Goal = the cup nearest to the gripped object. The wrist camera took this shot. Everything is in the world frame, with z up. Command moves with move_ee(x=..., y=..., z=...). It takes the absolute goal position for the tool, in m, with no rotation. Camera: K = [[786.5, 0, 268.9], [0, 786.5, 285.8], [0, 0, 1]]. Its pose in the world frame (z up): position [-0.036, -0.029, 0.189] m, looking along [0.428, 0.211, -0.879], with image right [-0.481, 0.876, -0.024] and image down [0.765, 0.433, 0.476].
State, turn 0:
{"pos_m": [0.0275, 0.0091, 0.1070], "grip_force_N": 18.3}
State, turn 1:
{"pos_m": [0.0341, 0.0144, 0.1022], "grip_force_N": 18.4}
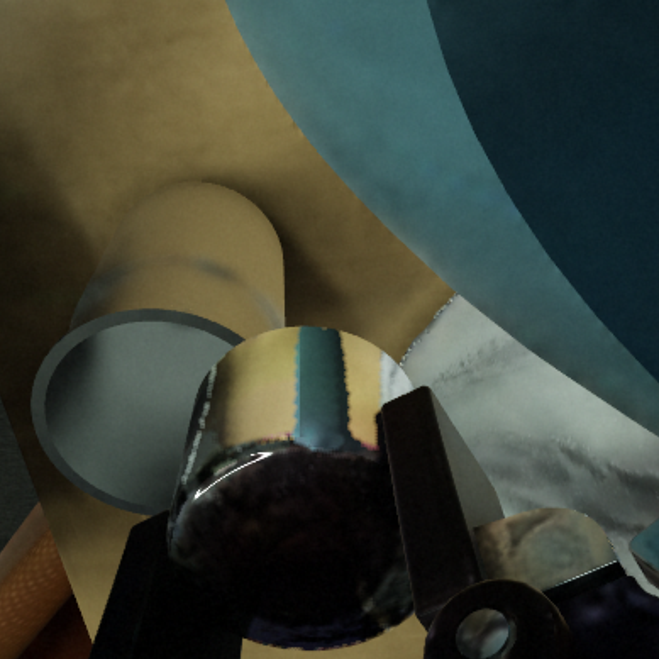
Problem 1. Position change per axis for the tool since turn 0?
[0.0066, 0.0053, -0.0048]
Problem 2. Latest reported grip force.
18.4 N
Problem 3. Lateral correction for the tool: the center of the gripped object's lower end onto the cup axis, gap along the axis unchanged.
move_ee(x=0.0729, y=0.0004, z=0.1022)
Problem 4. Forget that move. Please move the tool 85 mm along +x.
move_ee(x=0.1191, y=0.0144, z=0.1022)
